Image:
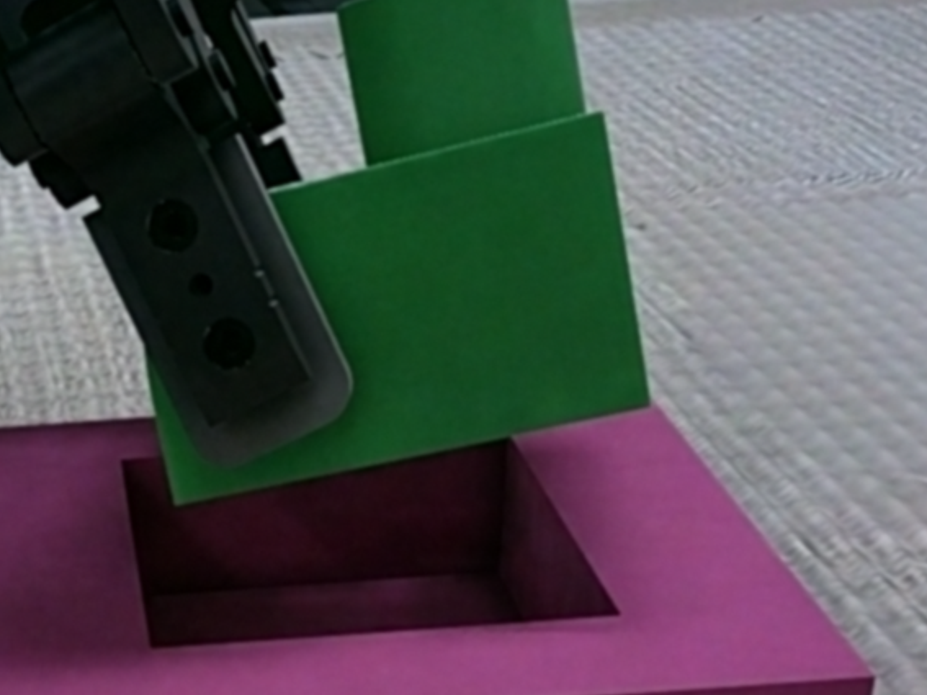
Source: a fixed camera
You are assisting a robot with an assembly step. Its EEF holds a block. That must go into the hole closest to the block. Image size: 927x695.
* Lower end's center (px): [410, 424]
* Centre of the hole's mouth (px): [347, 530]
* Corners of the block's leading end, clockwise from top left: [225, 437], [612, 354], [652, 407], [173, 505]
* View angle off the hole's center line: 64°
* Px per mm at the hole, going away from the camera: 2.9
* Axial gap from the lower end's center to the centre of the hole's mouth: 16.9 mm
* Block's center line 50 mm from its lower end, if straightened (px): [423, 74]
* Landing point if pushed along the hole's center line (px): [406, 528]

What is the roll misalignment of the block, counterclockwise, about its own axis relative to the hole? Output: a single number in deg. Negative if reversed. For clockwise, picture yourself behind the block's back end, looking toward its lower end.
-11

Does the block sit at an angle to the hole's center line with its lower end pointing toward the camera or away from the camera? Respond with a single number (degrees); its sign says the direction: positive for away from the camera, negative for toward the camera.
-15

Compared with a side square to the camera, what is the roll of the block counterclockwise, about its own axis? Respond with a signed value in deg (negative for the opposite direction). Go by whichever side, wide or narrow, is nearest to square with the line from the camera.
-3

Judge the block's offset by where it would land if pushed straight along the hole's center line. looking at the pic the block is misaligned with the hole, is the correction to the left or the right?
to the left

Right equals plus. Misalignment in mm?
8.9 mm
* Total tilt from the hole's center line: 20°
